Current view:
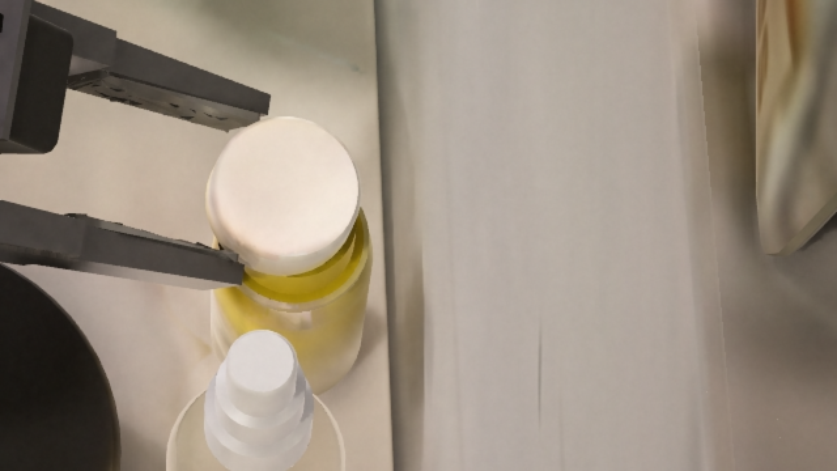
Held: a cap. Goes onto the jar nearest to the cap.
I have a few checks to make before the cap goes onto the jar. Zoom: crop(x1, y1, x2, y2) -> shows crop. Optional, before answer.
crop(130, 80, 440, 390)
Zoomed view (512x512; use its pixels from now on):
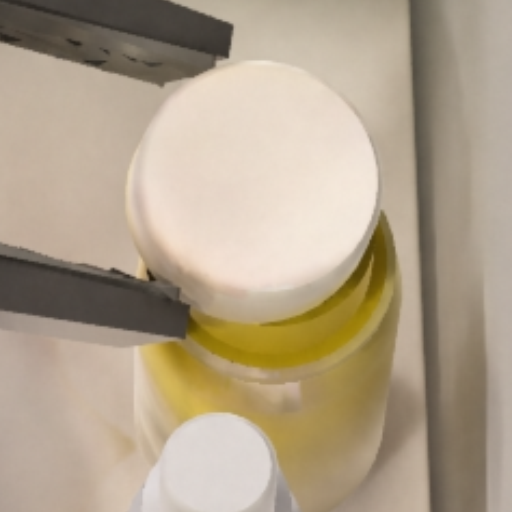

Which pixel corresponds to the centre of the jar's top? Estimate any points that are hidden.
(273, 230)

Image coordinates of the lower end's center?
(248, 204)

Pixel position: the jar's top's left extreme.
(171, 222)

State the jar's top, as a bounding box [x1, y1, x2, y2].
[172, 136, 375, 325]

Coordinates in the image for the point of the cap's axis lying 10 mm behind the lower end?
(258, 185)

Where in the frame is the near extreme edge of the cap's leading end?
(237, 325)

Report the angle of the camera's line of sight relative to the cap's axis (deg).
15.4

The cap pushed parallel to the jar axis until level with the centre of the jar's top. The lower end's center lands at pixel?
(247, 219)

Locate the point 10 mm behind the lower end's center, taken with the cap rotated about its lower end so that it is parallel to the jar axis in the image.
(250, 175)

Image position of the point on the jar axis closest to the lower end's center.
(275, 215)

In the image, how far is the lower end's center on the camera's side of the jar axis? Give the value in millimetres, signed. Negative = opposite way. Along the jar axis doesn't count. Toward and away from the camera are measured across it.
-1

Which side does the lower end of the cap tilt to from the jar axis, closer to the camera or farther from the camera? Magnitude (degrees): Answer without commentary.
7.1° farther

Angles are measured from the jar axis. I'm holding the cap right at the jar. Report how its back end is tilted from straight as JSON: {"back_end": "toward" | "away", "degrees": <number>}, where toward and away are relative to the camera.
{"back_end": "toward", "degrees": 7.1}

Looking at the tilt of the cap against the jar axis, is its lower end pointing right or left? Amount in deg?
5.9° left
